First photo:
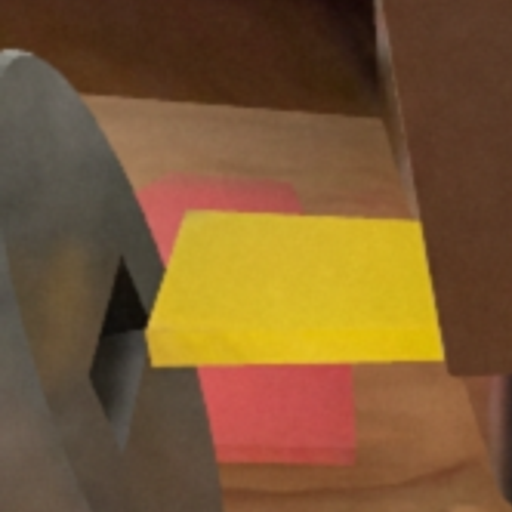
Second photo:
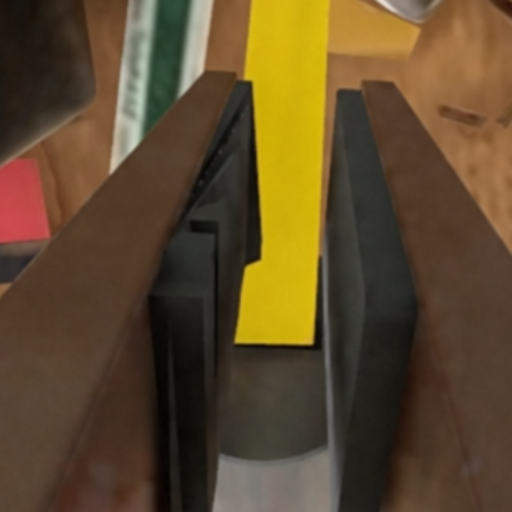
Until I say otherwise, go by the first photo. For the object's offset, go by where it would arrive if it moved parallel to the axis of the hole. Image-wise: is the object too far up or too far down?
Too far up
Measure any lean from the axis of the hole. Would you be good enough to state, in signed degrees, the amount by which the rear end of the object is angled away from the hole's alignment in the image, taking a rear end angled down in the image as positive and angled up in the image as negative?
+12.8°
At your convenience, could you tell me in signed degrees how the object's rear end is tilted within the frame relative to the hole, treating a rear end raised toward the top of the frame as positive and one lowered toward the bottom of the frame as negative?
-12.8°
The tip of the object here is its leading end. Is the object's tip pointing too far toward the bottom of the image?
No
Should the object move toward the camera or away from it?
away
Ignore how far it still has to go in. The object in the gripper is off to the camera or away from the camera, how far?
To the camera, 1.5 mm.
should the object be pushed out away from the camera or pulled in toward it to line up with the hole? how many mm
pushed out away from the camera, 1.5 mm
